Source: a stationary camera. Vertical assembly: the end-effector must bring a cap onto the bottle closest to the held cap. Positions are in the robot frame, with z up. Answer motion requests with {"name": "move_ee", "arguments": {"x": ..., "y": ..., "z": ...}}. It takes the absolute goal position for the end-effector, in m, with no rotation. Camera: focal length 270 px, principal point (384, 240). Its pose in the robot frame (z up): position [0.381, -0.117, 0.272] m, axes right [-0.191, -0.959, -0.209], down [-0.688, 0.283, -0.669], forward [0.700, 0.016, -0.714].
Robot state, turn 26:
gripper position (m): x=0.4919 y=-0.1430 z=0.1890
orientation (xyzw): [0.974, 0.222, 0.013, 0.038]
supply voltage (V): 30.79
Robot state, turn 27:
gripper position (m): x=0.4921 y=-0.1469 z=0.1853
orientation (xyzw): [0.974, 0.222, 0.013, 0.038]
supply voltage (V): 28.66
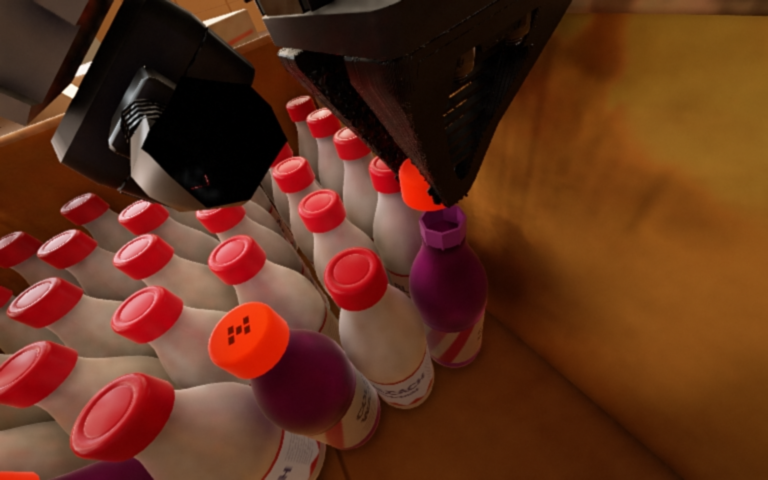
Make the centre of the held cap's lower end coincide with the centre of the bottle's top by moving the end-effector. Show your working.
Now at x=0.4921 y=-0.1469 z=0.1853
Move by x=-0.0072 y=-0.0024 z=-0.0134
x: 0.4921 - 0.0072 = 0.4849
y: -0.1469 - 0.0024 = -0.1493
z: 0.1853 - 0.0134 = 0.1719
So: {"name": "move_ee", "arguments": {"x": 0.4849, "y": -0.1493, "z": 0.1719}}
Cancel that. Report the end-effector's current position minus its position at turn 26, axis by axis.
x=0.0002 y=-0.0039 z=-0.0037
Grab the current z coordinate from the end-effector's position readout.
0.1853 m
